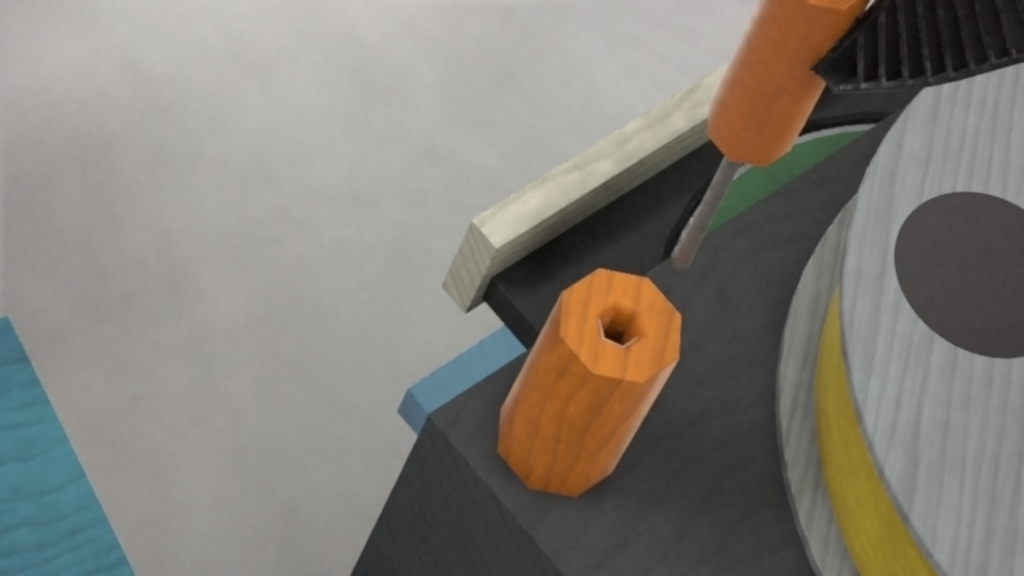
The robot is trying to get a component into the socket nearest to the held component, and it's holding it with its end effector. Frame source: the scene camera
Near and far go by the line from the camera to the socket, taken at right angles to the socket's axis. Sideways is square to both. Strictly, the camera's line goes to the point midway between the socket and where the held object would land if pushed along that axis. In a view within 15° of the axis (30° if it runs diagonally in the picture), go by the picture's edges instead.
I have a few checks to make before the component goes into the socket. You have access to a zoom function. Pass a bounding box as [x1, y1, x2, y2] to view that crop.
[540, 150, 760, 370]
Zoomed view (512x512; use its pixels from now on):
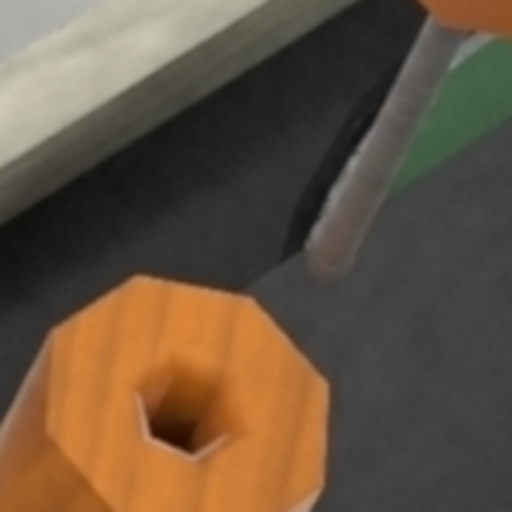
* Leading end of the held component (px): x=324, y=267
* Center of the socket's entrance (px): x=187, y=407
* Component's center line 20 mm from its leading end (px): x=389, y=142
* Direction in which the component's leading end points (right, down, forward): [-0.19, 0.45, 0.87]
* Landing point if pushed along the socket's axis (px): x=269, y=364

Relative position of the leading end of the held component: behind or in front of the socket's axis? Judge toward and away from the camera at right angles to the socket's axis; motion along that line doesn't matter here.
Behind

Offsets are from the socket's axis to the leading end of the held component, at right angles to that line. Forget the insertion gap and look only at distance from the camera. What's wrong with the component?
Too far from the camera.

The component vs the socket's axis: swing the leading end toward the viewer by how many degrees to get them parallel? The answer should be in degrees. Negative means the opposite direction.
+5

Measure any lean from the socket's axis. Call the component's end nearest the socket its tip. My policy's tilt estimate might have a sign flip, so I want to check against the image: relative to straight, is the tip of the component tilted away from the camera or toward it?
The tip is tilted away from the camera.

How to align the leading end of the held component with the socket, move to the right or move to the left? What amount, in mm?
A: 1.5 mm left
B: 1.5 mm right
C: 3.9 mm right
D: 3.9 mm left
D

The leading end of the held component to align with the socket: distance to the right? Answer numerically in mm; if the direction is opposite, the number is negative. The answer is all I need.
-3.9

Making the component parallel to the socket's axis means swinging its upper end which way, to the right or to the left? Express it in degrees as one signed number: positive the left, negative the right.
-1

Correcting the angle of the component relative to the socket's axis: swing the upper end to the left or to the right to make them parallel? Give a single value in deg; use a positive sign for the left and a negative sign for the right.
-1
